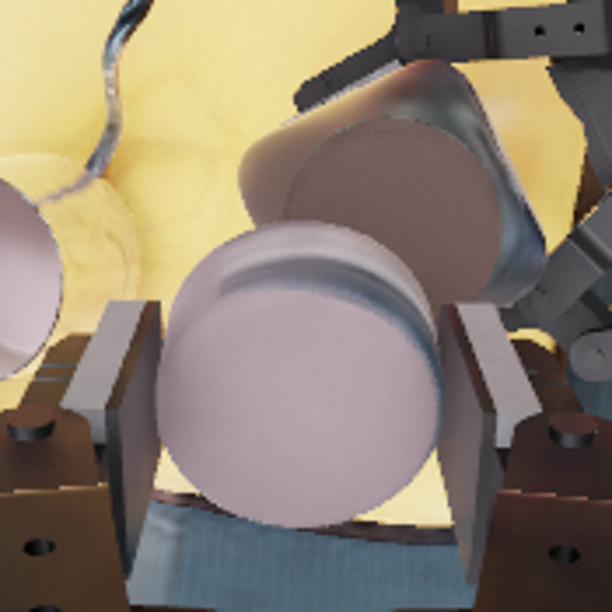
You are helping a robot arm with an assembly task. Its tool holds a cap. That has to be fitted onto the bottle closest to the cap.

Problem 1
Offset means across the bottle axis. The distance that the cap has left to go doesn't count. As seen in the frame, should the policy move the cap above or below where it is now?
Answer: Above
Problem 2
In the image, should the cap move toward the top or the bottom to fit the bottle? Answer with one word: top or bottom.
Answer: top
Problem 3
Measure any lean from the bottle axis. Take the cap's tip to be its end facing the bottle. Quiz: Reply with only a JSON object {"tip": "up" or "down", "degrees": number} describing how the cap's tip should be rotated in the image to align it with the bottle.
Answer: {"tip": "down", "degrees": 20.3}
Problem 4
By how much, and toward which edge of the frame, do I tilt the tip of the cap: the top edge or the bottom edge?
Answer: 20.3° toward the bottom edge
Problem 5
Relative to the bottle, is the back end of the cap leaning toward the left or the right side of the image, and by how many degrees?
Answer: Toward the right side, 4.8 degrees
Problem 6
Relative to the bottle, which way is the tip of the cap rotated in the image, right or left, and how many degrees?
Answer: Left, 4.8 degrees
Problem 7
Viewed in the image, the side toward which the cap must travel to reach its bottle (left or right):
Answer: Right
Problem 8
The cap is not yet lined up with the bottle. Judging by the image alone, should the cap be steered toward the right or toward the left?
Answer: Toward the right
